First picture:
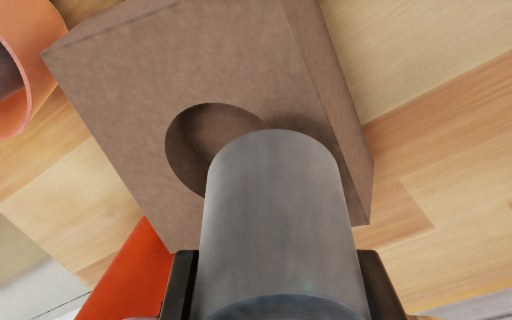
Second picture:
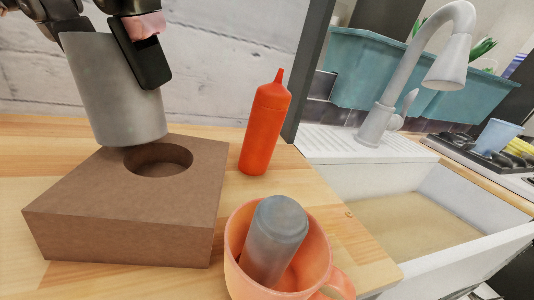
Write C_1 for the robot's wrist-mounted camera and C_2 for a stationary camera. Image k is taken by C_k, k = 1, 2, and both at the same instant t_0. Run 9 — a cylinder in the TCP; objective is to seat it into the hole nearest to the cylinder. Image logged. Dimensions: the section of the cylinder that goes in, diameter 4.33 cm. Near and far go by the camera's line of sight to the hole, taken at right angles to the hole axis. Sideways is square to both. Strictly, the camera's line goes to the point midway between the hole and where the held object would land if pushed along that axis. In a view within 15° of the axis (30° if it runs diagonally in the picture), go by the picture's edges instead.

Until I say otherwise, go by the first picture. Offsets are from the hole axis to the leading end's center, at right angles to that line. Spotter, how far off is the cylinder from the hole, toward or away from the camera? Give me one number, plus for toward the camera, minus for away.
+7.8 mm
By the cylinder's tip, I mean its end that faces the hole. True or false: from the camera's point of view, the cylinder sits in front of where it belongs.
True
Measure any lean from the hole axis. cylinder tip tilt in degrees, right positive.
-13
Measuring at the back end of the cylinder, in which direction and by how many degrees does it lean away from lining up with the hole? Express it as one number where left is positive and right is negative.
-13°
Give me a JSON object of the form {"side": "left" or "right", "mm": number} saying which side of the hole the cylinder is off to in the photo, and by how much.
{"side": "right", "mm": 18.5}
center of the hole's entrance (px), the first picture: (224, 157)
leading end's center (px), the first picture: (273, 182)
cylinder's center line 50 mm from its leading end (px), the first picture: (279, 311)
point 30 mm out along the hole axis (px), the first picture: (197, 214)
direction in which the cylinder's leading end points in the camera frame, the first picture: [-0.01, -0.61, 0.79]
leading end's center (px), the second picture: (134, 135)
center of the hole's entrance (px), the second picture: (160, 157)
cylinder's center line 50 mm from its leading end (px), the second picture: (114, 57)
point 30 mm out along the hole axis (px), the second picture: (159, 119)
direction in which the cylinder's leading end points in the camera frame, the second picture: [-0.01, 0.92, 0.40]
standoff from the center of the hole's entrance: 11.6 mm
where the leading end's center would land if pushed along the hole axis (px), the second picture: (136, 149)
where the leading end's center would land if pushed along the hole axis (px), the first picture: (279, 161)
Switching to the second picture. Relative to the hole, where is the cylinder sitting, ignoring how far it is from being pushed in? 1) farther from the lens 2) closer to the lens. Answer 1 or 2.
1
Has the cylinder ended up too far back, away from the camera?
Yes
